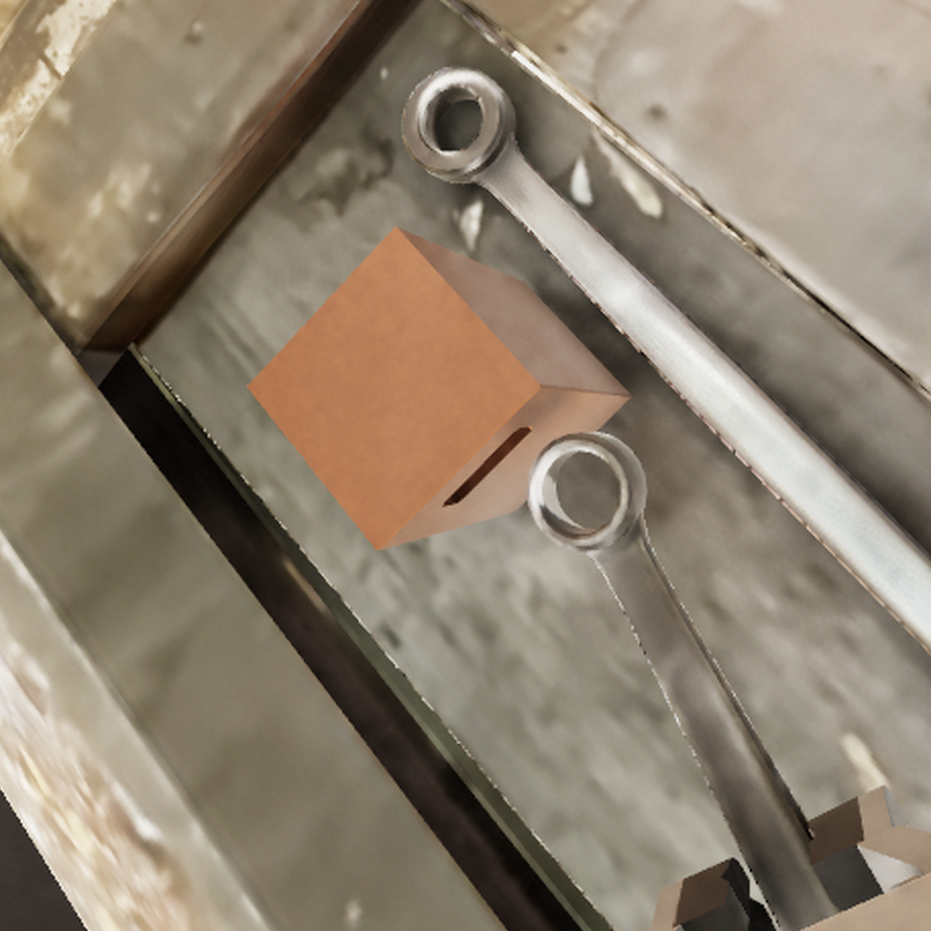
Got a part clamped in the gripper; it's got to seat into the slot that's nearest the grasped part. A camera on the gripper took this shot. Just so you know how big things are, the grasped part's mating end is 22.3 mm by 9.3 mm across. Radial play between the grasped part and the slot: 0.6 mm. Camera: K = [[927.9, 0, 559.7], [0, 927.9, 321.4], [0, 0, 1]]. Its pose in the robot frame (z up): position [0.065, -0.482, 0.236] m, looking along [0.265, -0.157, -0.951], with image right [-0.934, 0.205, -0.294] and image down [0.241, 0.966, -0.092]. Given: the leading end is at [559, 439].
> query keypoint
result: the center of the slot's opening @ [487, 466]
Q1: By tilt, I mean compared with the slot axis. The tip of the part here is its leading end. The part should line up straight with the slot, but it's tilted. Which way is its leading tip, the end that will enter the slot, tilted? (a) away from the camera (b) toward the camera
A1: b
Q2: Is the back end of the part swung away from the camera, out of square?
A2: Yes
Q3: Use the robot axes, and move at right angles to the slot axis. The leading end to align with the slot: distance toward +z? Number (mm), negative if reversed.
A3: -4.8
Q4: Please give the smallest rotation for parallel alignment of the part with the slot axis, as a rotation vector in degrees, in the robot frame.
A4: [-2, -1, 14]
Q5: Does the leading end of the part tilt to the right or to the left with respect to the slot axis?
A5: right
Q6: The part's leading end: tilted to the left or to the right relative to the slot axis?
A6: right
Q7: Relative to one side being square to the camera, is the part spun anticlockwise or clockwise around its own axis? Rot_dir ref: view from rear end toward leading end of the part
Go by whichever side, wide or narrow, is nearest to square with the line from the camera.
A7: anticlockwise
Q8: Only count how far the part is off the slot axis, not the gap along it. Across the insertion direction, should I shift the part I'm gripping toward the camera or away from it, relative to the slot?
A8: I should shift it away from the camera.
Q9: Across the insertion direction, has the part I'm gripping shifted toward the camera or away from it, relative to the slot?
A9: It has shifted toward the camera.
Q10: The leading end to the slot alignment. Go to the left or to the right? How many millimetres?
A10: 14.2 mm left
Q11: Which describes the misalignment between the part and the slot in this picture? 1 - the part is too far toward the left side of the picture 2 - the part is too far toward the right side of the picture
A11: 2
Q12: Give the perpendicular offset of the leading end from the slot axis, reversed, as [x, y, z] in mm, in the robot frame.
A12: [13.8, 8.4, -4.8]
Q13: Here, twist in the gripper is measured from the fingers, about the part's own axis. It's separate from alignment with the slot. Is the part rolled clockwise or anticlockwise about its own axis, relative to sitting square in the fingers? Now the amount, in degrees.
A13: 5.5 degrees anticlockwise
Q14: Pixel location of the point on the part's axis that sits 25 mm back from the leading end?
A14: [621, 555]
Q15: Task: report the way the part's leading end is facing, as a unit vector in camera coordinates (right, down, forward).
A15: [-0.47, -0.84, 0.26]
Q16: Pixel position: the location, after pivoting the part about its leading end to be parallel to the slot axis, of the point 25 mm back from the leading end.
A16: [646, 536]
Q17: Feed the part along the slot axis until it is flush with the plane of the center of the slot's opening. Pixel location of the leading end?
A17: [534, 411]
